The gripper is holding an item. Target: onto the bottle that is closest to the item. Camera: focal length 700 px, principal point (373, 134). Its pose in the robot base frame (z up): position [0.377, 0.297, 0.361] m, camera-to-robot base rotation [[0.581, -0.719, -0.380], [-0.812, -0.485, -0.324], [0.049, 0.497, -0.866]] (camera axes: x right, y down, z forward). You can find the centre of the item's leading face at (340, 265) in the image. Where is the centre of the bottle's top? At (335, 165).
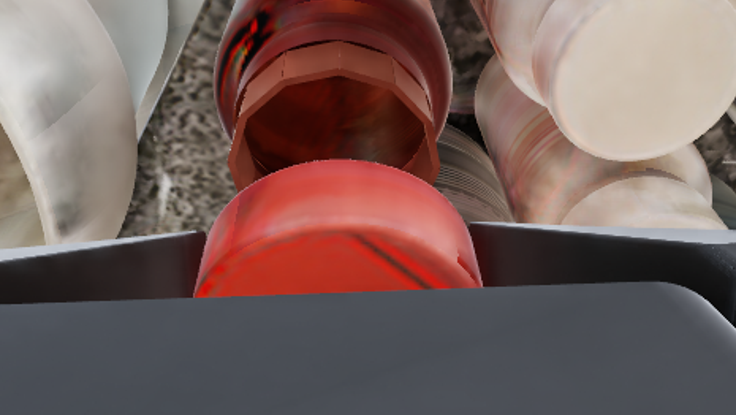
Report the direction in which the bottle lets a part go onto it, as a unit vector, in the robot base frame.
[0.00, 0.00, -1.00]
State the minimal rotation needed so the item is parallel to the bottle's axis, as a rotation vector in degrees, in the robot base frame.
[-2, 3, 0]
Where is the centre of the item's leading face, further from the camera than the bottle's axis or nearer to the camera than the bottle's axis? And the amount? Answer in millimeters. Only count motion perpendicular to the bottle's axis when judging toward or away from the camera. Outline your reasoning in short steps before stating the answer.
Leading end at (340, 265), bottle at (335, 165)
Gap along the axis ≈ 19.9 mm
Pushed straight on, it lands at (339, 199)
Its miss has a component of 34.2 px further from the camera
Scale that way ≈ 4.23 px/mm
Offset = 34.2 / 4.23 = 8.1 mm
Answer: 8.1 mm further
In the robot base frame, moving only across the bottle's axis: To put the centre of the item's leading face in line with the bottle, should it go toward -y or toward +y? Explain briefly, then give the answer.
Move to the right ≈ -0.8 mm, along [0.57, -0.82, 0.00]
Move further from the camera ≈ -8.1 mm, along [-0.82, -0.57, 0.00]
y: -0.8 × -0.82 + -8.1 × -0.57 = 5.3 mm
Answer: +y
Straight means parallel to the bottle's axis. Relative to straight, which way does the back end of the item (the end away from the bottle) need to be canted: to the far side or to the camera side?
Camera side
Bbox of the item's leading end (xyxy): [204, 155, 472, 354]
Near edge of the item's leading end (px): (339, 155)
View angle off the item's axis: 44°
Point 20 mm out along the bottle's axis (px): (335, 229)
